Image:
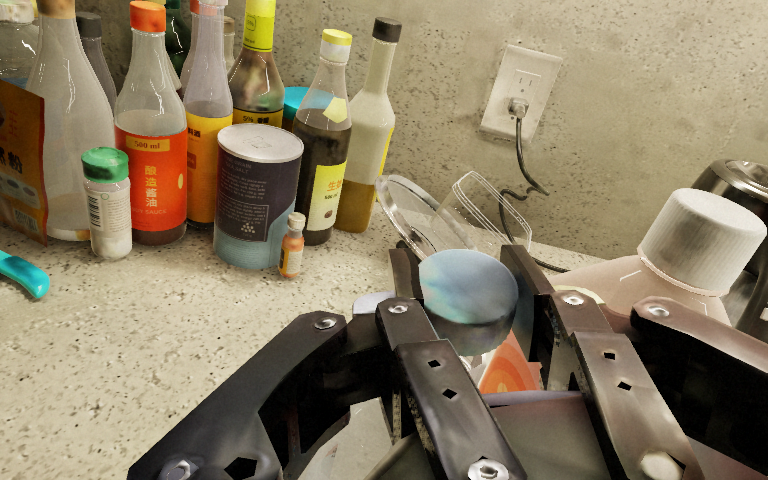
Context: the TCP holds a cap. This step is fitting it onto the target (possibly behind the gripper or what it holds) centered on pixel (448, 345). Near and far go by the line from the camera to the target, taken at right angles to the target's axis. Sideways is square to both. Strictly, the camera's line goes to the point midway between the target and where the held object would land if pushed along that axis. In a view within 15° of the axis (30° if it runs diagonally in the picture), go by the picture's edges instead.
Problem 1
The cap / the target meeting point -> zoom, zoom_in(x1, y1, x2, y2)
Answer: zoom_in(350, 250, 520, 420)
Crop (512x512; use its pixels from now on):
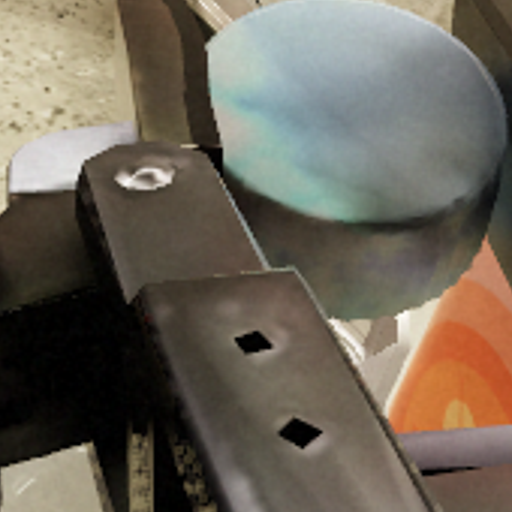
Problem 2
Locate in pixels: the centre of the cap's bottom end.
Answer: [330, 194]
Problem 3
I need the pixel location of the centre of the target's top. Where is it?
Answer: [297, 288]
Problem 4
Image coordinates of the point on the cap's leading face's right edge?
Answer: [484, 242]
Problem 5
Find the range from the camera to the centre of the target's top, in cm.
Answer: 17.3 cm
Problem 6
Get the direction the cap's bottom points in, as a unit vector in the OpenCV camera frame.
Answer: [-0.01, 0.74, 0.67]
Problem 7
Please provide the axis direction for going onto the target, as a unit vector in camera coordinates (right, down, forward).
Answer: [-0.21, 0.82, 0.53]
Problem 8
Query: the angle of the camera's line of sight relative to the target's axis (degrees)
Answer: 49 deg
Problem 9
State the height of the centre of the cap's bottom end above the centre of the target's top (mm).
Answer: 13.4 mm
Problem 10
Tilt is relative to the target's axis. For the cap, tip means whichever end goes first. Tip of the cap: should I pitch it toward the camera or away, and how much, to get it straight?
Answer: Toward, 13°
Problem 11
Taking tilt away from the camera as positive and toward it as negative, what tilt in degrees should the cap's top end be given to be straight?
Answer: +13°
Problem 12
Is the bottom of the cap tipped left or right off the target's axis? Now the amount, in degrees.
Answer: Right, 8 deg
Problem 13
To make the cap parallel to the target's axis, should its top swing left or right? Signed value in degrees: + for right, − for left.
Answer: 8
